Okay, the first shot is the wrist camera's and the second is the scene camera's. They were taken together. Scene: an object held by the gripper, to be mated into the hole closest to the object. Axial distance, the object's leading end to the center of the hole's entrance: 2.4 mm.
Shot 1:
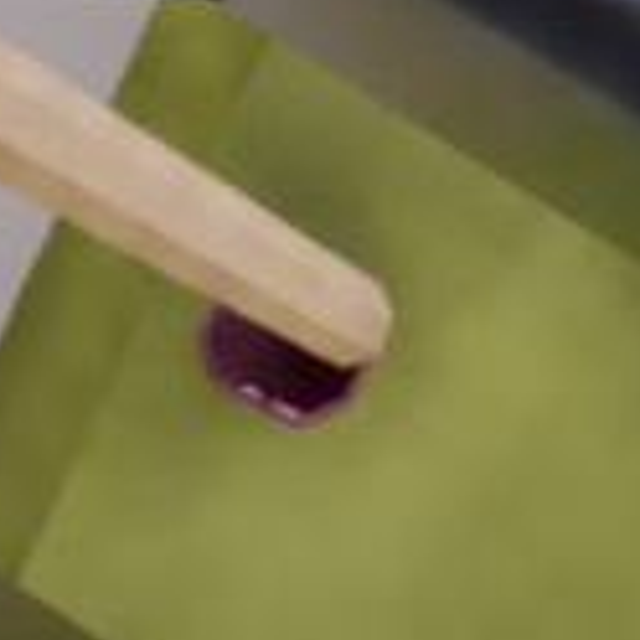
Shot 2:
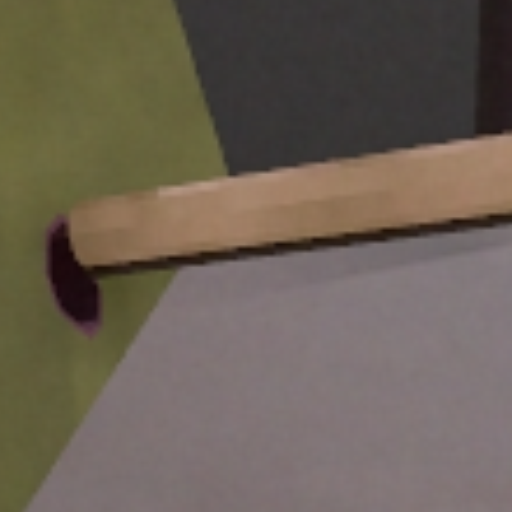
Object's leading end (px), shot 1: (340, 315)
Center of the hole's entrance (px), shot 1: (288, 334)
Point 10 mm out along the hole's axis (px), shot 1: (198, 288)
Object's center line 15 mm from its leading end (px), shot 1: (190, 227)
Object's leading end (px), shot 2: (81, 242)
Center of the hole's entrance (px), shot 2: (73, 280)
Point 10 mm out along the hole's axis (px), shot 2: (206, 254)
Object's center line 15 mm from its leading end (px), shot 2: (289, 213)
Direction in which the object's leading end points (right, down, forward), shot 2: [-0.97, 0.15, 0.21]
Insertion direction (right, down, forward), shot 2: [-0.96, 0.20, 0.21]
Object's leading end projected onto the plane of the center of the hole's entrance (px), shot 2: (49, 249)
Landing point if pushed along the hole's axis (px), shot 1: (360, 326)

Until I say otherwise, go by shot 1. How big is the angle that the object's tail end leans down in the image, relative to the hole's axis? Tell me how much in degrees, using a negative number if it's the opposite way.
-1.3

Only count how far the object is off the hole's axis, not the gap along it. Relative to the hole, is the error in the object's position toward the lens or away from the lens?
Toward the lens

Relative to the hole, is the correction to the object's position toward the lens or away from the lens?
Away from the lens

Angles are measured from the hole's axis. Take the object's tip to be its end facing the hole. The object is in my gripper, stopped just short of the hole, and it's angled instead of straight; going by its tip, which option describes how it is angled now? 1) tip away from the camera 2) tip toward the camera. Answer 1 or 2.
2

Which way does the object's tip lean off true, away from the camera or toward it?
Toward

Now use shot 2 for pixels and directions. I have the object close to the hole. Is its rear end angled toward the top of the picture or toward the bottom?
Bottom

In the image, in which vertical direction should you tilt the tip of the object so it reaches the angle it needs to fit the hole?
Down
